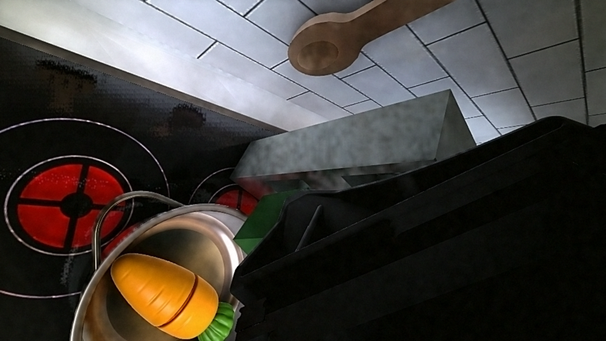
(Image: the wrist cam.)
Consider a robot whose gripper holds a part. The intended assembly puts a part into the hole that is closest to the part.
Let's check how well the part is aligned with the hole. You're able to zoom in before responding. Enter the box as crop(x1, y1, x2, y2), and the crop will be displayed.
crop(180, 80, 380, 280)
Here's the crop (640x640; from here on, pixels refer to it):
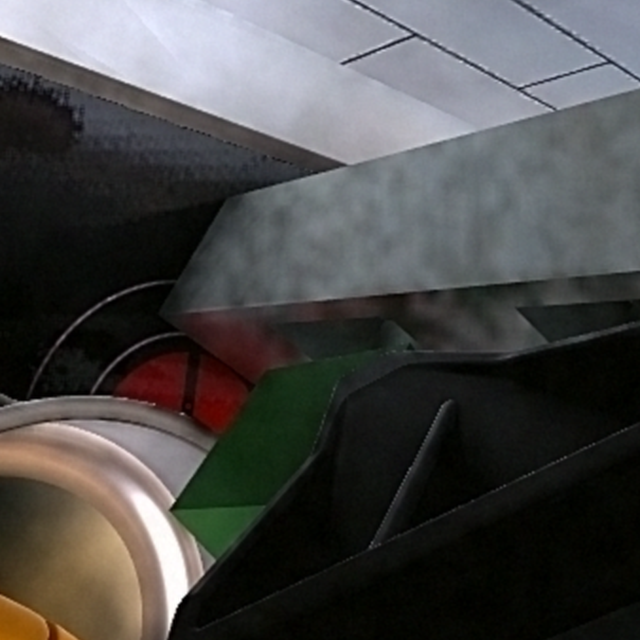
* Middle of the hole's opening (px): x=367, y=357
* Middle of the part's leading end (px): x=368, y=404
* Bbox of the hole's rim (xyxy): [266, 316, 475, 393]
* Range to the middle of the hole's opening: 20.6 cm
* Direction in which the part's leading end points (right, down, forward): [0.38, -0.63, 0.67]
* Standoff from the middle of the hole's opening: 17.4 mm
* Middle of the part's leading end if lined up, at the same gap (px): x=336, y=423
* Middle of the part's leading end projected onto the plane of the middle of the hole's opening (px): x=401, y=332

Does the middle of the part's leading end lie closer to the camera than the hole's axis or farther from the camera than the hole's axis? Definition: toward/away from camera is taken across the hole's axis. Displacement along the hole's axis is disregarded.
Closer

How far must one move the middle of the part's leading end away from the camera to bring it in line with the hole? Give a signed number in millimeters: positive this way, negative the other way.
21.9

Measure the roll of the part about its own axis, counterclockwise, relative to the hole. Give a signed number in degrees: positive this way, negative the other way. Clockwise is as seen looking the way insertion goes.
-2

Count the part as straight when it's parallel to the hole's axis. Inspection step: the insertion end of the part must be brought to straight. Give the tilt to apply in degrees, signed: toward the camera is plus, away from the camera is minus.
17°

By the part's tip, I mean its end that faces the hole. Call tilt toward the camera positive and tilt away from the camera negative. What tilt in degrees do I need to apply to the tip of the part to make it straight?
+17°

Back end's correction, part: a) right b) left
a
